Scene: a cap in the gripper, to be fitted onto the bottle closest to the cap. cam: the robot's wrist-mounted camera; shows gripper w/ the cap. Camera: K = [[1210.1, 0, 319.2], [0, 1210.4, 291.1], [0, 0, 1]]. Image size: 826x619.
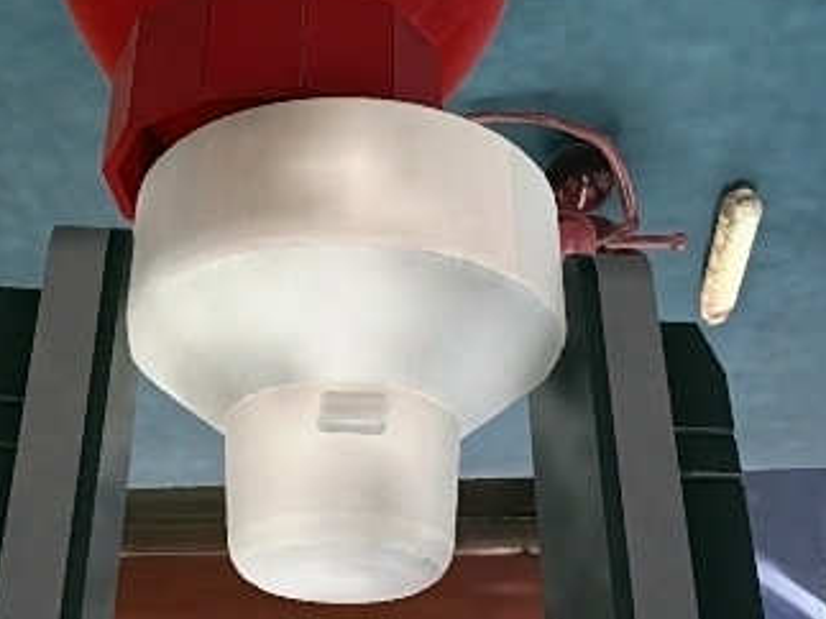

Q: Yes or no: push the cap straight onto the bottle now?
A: No. Move the cap 7.3 mm left and 2.6 mm farther from the camera. Then push it straight on.
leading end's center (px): (345, 221)
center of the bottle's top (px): (275, 189)
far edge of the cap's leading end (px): (337, 316)
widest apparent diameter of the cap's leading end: 417 px
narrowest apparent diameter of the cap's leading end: 222 px
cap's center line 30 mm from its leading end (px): (341, 511)
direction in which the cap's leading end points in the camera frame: [0.02, -0.88, 0.47]
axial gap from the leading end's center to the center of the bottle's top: 5.2 mm
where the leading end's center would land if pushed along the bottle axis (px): (346, 177)
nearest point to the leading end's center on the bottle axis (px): (273, 232)
